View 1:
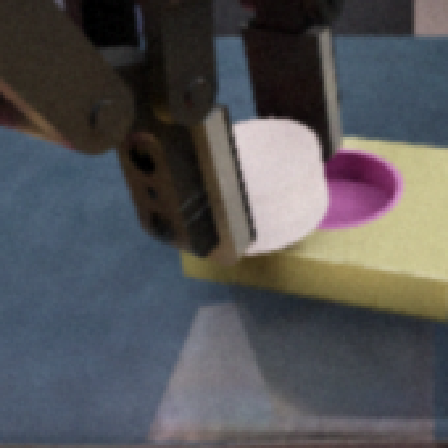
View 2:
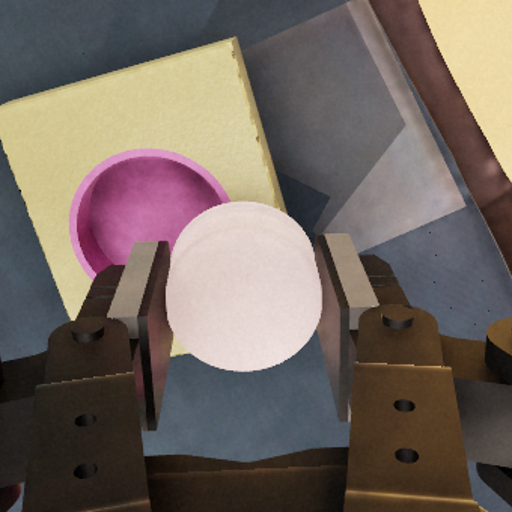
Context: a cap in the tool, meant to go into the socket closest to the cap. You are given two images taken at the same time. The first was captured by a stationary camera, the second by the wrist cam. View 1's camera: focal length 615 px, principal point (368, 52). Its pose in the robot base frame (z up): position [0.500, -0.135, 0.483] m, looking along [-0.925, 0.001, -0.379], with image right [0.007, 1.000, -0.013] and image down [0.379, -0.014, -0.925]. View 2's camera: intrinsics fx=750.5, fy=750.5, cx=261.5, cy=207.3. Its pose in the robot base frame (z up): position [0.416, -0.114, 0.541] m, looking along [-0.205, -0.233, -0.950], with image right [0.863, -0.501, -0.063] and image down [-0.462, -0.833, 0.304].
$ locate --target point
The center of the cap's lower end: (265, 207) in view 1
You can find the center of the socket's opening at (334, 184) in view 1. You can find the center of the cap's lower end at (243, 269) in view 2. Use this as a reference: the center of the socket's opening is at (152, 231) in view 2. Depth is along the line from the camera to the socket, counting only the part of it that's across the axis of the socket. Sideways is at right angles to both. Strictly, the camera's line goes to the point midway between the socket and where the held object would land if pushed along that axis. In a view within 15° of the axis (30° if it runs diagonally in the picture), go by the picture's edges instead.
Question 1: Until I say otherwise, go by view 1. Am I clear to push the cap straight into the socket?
Not yet. Swing the cap's rear end 5° to the right and 3° away from the viewer, pivoting on its leading end. Shift the cap 18.2 mm to the right and 11.6 mm away from the viewer. Then push it straight in.

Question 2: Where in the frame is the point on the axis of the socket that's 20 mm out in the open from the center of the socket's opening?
(331, 120)

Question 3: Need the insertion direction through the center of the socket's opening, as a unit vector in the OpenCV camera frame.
[0.01, 0.93, 0.38]

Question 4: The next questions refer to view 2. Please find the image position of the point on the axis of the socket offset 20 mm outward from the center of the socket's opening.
(132, 265)

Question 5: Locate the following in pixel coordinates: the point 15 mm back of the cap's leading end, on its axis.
(244, 300)

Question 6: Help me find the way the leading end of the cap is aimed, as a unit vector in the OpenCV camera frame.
[-0.04, -0.34, 0.94]

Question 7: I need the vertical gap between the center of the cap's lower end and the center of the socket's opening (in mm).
3.1 mm

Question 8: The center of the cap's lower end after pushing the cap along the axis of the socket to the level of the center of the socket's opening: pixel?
(244, 264)

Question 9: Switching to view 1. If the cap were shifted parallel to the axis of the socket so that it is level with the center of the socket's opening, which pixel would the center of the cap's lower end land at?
(266, 217)

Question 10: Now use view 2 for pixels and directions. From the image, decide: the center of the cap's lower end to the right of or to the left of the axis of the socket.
right

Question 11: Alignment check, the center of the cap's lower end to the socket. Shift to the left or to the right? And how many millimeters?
left, 21.6 mm

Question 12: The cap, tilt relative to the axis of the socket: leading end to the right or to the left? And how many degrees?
left, 6°

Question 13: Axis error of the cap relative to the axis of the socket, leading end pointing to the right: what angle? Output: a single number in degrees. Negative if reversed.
-6
